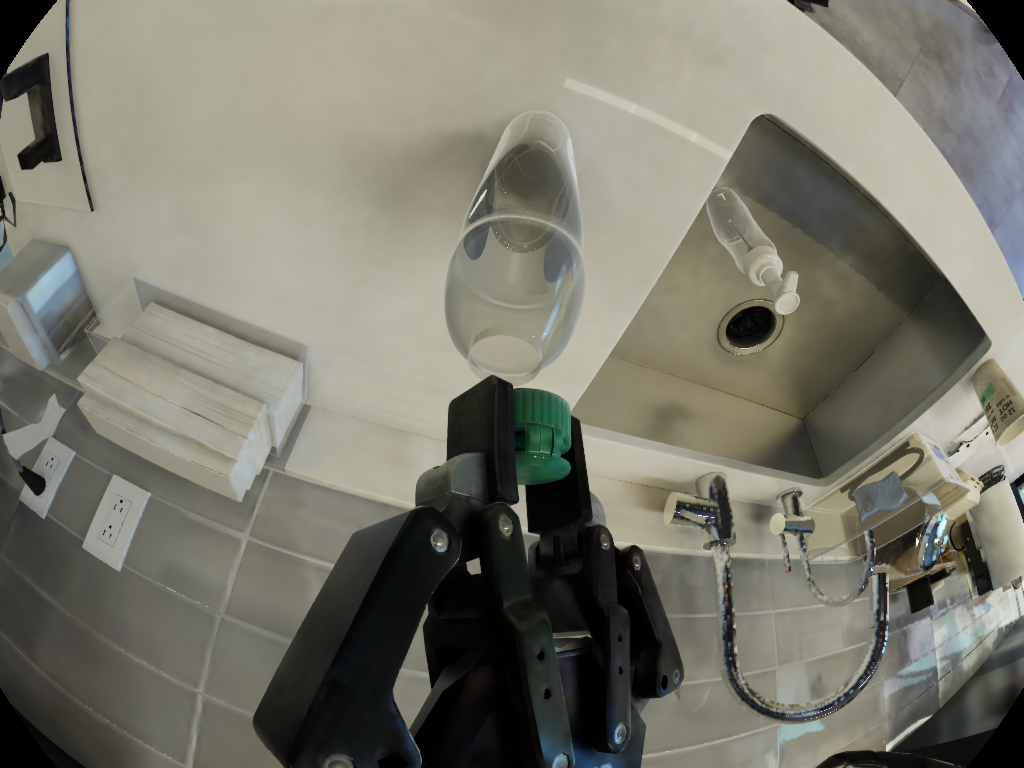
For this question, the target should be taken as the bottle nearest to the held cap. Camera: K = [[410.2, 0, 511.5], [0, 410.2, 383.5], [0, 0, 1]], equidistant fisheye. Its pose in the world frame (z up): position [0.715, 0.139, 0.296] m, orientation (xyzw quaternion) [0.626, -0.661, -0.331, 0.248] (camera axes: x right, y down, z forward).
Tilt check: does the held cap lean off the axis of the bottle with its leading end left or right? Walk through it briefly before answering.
Leading end at (523, 410)
20 mm back along its center line: (522, 470)
If it were straight, that would be at (518, 464)
The difference has a component of 5.1 px right
At about 3.41 px/mm, that's 5.1 / 3.41 = 1.5 mm
Its back end leans asin(1.5 / 20) = 4° that way, so its leading end points left
Answer: left

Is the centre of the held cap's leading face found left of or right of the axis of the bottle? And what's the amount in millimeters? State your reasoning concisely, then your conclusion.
Leading end at (523, 410), bottle at (505, 353)
Gap along the axis ≈ 14.1 mm
Pushed straight on, it lands at (526, 377)
Its miss has a component of 23.3 px right
Scale that way ≈ 3.03 px/mm
Offset = 23.3 / 3.03 = 7.7 mm
Answer: 7.7 mm right

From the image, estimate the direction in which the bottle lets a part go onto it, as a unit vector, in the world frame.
[0.00, 0.00, -1.00]

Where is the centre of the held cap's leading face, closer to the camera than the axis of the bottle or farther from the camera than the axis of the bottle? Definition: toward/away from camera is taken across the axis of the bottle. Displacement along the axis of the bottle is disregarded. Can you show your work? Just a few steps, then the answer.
Leading end at (523, 410), bottle at (505, 353)
Gap along the axis ≈ 14.1 mm
Pushed straight on, it lands at (526, 377)
Its miss has a component of 21.8 px farther from the camera
Scale that way ≈ 2.09 px/mm
Offset = 21.8 / 2.09 = 10.4 mm
Answer: farther

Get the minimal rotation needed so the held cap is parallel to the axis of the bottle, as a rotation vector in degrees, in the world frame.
[-2, 12, 0]

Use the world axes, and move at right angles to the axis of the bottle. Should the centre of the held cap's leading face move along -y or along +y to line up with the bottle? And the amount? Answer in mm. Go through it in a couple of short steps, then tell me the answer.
Move right ≈ -7.7 mm, along [-0.16, -0.99, 0.00]
Move farther from the camera ≈ -10.4 mm, along [-0.99, 0.16, 0.00]
y: -7.7 × -0.99 + -10.4 × 0.16 = 6.0 mm
Answer: 6.0 mm +y

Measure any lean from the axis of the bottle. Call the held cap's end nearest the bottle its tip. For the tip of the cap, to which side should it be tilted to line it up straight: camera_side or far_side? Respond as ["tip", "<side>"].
["tip", "far_side"]

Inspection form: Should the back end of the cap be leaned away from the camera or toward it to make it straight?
The back end should be leaned 11° toward the camera.

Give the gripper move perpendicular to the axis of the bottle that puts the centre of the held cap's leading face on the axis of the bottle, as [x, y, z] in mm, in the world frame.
[11.6, 5.9, 0.0]

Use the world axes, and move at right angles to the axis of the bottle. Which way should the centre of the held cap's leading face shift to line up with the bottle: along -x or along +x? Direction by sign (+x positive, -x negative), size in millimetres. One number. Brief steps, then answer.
Move right ≈ -7.7 mm, along [-0.16, -0.99, 0.00]
Move farther from the camera ≈ -10.4 mm, along [-0.99, 0.16, 0.00]
x: -7.7 × -0.16 + -10.4 × -0.99 = 11.5 mm
Answer: 11.5

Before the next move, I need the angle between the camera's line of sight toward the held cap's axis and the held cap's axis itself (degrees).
64

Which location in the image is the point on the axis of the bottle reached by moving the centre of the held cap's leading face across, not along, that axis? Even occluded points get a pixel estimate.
(500, 386)

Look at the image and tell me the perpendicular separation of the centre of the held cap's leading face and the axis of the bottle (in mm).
13.0
